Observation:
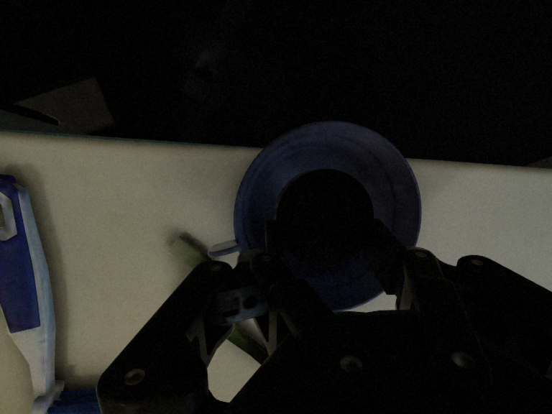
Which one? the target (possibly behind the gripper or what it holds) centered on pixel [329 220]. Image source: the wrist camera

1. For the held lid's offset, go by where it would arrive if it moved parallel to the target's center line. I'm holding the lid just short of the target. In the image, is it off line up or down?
up
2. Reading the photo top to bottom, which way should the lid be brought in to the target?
Toward the bottom
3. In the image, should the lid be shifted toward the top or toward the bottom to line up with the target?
Toward the bottom
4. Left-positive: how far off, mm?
6.4 mm
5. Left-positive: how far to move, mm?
-6.4 mm
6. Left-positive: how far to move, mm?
-6.4 mm
